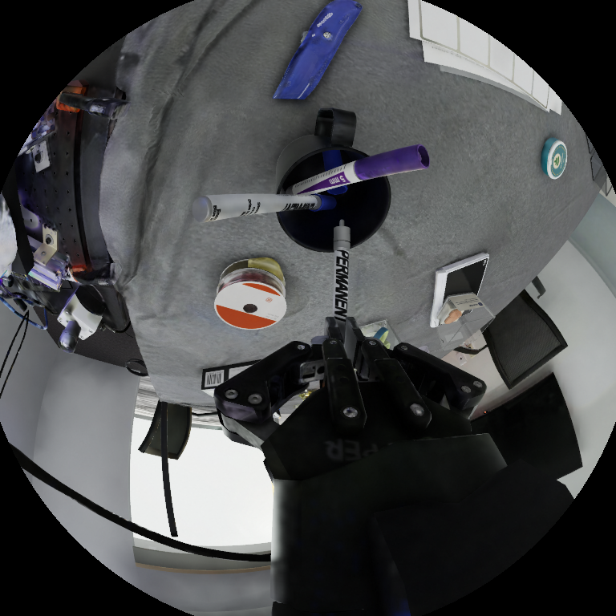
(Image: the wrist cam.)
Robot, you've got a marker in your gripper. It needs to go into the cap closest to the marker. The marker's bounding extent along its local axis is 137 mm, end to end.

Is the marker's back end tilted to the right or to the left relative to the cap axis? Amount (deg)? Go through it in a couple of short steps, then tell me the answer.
Leading end at [342, 219]
50 mm back along its center line: [340, 281]
If it were straight, that would be at [349, 281]
The difference has a component of 8.2 px to the left
At about 1.31 px/mm, that's 8.2 / 1.31 = 6.3 mm
Its back end leans asin(6.3 / 50) = 7° that way, so its leading end points to the right
Answer: left, 7 degrees
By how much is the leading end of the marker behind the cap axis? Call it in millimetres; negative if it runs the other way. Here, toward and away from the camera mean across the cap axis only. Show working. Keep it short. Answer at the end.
Leading end at [342, 219], cap at [337, 190]
Gap along the axis ≈ 26.1 mm
Pushed straight in, it lands at [337, 190]
Its miss has a component of 0.9 px away from the viewer
Scale that way ≈ 0.54 px/mm
Offset = 0.9 / 0.54 = 1.7 mm
Answer: 1.7
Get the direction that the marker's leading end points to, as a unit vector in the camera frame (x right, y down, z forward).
[0.04, -1.00, -0.03]
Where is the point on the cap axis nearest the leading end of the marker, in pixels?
[341, 218]
